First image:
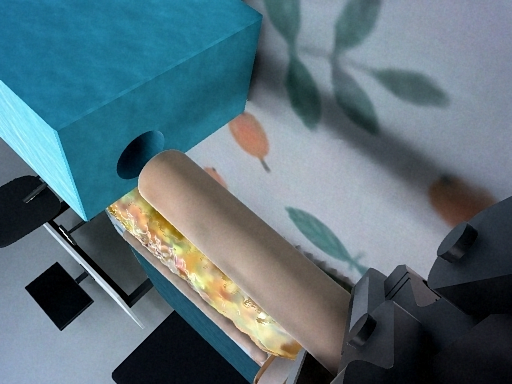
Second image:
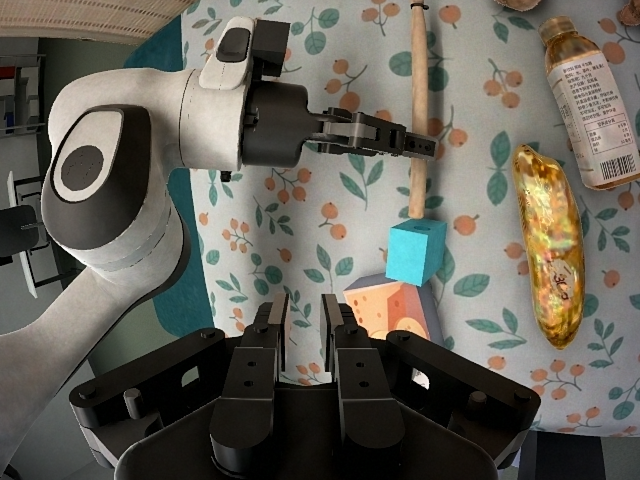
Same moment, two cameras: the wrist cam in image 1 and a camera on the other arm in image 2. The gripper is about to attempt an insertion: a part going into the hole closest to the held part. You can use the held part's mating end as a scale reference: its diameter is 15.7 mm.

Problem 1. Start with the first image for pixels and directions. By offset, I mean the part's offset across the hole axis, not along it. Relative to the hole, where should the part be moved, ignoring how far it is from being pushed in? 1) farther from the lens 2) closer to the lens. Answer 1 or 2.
1

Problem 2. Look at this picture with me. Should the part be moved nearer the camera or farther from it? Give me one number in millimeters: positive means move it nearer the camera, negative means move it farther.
-7.3 mm
